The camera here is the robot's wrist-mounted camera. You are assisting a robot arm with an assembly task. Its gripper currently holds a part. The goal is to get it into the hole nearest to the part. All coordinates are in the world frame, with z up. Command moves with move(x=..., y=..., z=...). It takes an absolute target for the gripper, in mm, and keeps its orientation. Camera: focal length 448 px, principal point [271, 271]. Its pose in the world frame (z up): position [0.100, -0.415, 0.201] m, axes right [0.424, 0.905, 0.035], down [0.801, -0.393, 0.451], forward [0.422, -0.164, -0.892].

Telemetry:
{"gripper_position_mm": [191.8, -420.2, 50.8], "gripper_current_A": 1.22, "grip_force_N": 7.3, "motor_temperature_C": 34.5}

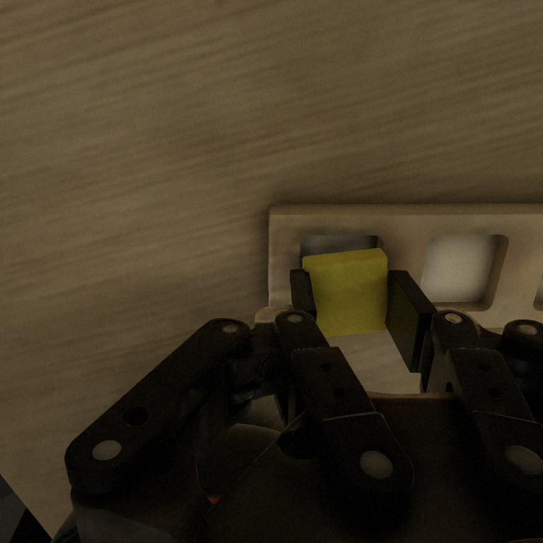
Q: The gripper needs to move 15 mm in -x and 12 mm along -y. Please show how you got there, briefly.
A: Now at [191.8, -420.2, 50.8]
Move by [-15.0, -12.0, 0.0]
x: 191.8 - 15.0 = 176.8
y: -420.2 - 12.0 = -432.2
z: 50.8 + 0.0 = 50.8
=> move(x=176.8, y=-432.2, z=50.8)
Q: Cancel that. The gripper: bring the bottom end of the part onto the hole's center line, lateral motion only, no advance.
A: move(x=191.5, y=-420.2, z=50.8)
